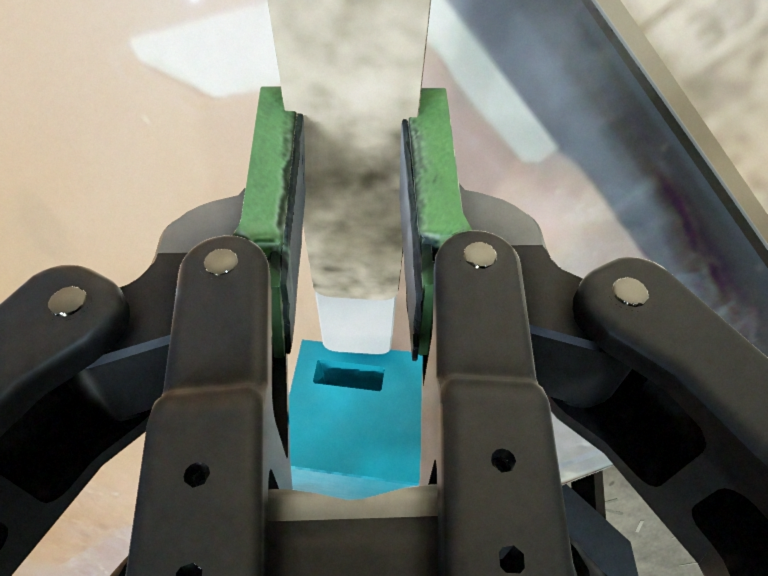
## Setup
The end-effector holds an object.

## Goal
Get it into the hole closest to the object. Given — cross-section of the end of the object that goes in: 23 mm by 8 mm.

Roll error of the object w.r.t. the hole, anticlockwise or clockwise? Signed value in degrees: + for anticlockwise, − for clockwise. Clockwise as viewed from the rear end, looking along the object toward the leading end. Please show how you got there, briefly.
Across its leading end, its midline runs from (329, 340) to (386, 344)
Matched to the hole, that would run from (329, 338) to (386, 346)
So it's rolled about 5° anticlockwise
=> 5

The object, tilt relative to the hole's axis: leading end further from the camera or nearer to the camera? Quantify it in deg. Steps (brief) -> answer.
If it were straight, the object would be seen about 25° from end-on
It's seen about 24° from end-on
Its rear end leans 25 - 24 = 1° nearer to the camera, so its leading end points further from the camera
=> 1° further

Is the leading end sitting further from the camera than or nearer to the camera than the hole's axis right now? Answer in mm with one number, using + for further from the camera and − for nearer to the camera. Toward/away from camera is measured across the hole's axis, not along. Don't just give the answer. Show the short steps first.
Leading end at (357, 342), hole at (348, 375)
Gap along the axis ≈ 4.3 mm
Pushed straight in, it lands at (358, 347)
Its miss has a component of 24.7 px further from the camera
Scale that way ≈ 2.64 px/mm
Offset = 24.7 / 2.64 = 9.4 mm
=> 9.4

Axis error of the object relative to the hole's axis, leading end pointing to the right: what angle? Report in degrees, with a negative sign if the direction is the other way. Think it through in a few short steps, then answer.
Leading end at (357, 342)
50 mm back along its center line: (356, 268)
If it were straight, that would be at (344, 265)
The difference has a component of 11.1 px to the right
At about 3.69 px/mm, that's 11.1 / 3.69 = 3.0 mm
Its rear end leans asin(3.0 / 50) = 3° that way, so its leading end points to the left
=> -3

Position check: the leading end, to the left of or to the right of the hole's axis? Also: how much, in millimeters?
5.3 mm right

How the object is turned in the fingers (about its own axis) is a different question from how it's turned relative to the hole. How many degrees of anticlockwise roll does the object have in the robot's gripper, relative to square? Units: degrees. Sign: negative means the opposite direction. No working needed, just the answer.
-5

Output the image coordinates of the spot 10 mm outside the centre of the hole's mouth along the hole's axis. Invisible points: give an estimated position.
(346, 363)

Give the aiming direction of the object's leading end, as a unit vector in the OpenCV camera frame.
[-0.03, 0.49, 0.87]

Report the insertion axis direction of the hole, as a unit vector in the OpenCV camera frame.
[0.03, 0.50, 0.86]
